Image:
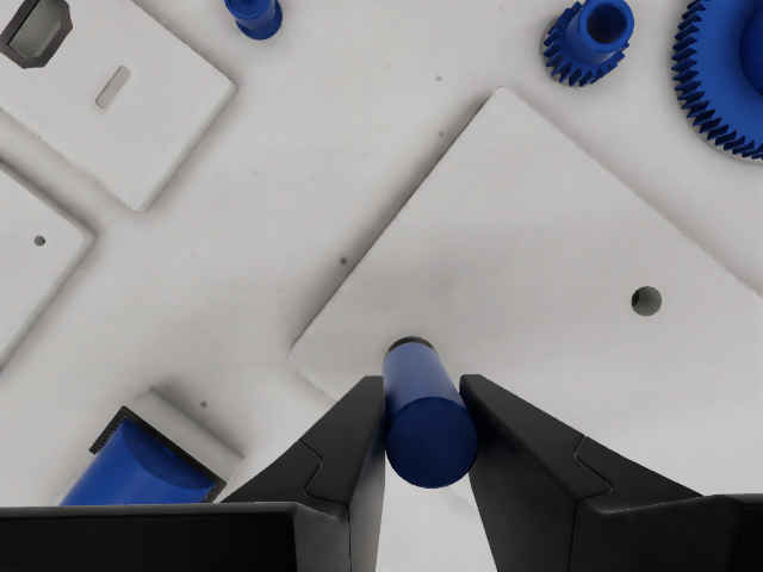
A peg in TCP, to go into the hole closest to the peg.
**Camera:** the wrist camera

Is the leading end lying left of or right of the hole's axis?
left
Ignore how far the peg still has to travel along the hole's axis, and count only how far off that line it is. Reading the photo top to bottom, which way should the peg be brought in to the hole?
Toward the bottom
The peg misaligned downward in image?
No
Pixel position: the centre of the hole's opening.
(411,363)
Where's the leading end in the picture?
(412,372)
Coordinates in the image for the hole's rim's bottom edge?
(411,390)
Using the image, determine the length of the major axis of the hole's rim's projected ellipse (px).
55 px
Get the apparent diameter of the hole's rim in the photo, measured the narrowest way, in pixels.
53 px
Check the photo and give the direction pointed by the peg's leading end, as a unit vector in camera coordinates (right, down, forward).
[-0.01, -0.08, 1.00]
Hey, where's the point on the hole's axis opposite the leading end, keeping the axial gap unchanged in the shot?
(415,383)
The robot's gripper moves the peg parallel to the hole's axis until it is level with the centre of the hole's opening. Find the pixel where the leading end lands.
(408,354)
